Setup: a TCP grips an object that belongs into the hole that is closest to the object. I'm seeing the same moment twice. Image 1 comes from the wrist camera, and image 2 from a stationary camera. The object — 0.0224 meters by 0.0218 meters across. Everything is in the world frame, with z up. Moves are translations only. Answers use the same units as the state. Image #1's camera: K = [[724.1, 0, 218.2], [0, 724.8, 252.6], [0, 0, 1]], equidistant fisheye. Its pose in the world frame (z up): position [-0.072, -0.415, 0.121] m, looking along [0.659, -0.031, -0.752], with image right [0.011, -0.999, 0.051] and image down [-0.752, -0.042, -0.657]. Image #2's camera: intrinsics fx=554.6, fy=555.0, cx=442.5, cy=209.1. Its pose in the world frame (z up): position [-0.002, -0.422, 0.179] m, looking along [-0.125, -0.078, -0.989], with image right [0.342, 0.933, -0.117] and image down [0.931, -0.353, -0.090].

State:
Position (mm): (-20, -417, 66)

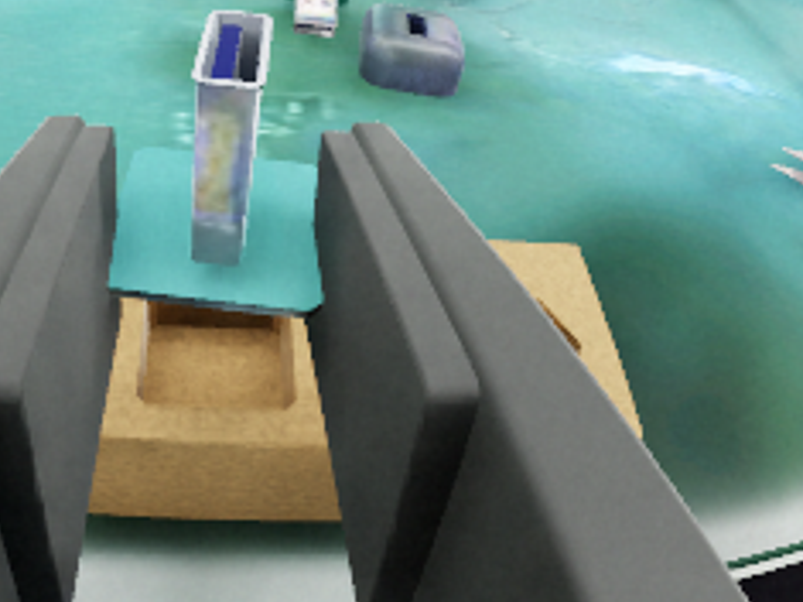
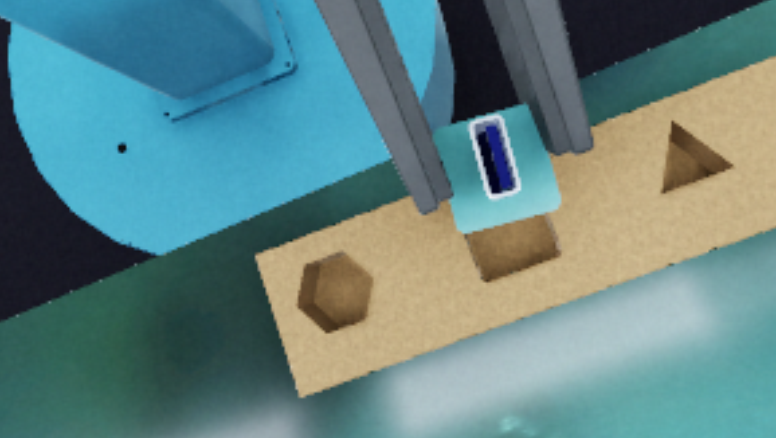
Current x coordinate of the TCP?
-20
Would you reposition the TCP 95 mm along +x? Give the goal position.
(75, -417, 66)
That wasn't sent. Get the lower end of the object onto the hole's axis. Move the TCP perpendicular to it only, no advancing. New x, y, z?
(-10, -419, 66)
